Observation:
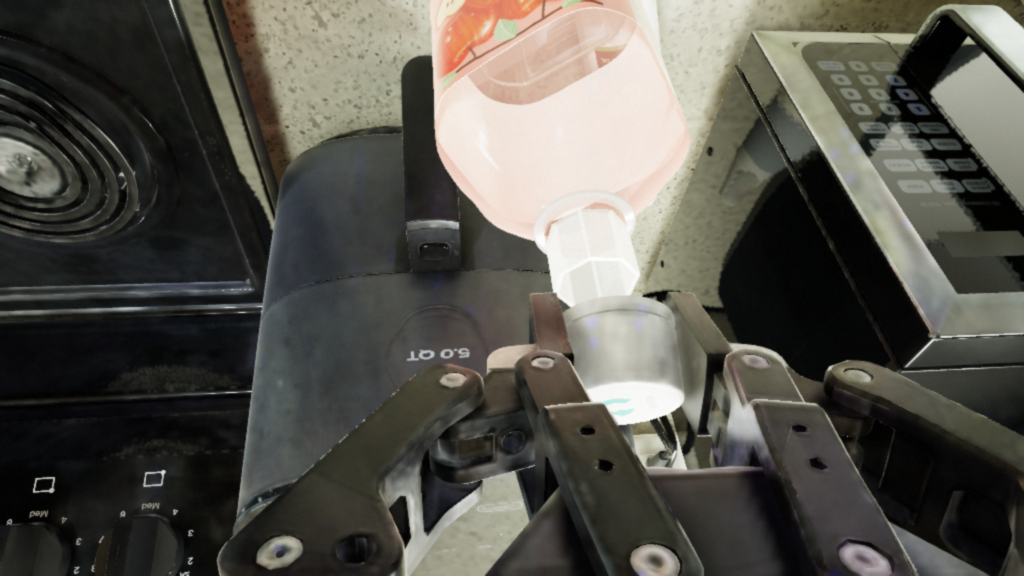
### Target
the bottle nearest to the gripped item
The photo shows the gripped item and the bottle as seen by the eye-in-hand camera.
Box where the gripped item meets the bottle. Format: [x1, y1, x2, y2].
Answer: [500, 120, 810, 430]
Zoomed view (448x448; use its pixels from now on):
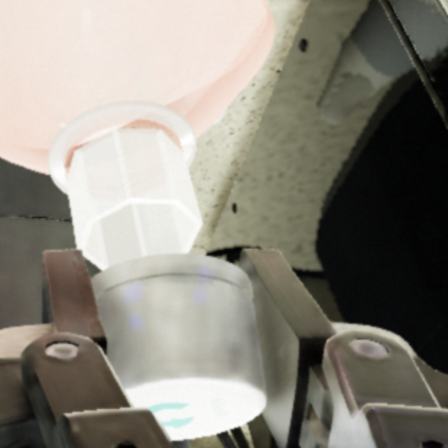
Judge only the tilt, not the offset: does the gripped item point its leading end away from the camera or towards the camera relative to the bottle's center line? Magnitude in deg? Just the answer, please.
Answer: 5° towards
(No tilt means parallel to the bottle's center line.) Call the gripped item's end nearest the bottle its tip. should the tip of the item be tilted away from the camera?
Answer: yes
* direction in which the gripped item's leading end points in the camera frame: [-0.02, -0.86, 0.52]
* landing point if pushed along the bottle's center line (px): [143, 205]
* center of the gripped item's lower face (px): [164, 294]
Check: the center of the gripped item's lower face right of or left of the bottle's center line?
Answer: right
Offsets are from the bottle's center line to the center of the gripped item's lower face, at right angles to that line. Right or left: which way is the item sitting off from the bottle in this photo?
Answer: right
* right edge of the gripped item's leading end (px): [252, 282]
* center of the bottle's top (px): [139, 237]
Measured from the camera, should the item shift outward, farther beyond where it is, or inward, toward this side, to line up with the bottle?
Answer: Outward
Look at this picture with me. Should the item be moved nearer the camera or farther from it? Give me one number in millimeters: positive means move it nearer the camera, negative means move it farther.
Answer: -10.0 mm
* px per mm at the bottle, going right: 4.9
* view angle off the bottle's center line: 54°
